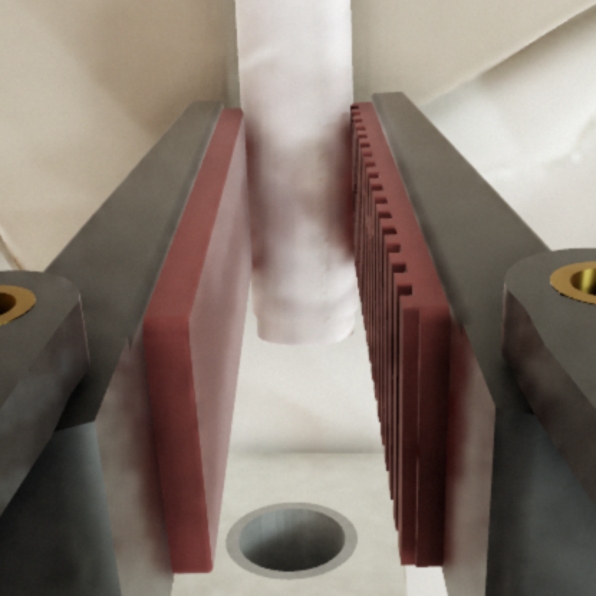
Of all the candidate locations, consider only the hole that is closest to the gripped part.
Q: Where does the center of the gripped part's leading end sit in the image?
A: (306,333)
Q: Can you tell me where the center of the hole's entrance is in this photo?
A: (291,538)
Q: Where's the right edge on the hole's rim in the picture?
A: (345,536)
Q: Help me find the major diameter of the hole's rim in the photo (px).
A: 107
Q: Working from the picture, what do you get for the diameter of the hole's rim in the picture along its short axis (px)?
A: 62
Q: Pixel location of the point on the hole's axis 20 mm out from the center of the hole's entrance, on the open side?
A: (286,424)
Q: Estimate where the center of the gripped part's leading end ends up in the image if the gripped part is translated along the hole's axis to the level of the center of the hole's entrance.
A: (313,538)
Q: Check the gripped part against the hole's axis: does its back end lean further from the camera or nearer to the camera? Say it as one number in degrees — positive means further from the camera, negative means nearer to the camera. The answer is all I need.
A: 6
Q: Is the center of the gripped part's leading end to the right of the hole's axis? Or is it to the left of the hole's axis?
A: right
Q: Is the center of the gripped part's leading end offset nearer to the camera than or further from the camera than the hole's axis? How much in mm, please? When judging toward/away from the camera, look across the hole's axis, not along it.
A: 0 mm
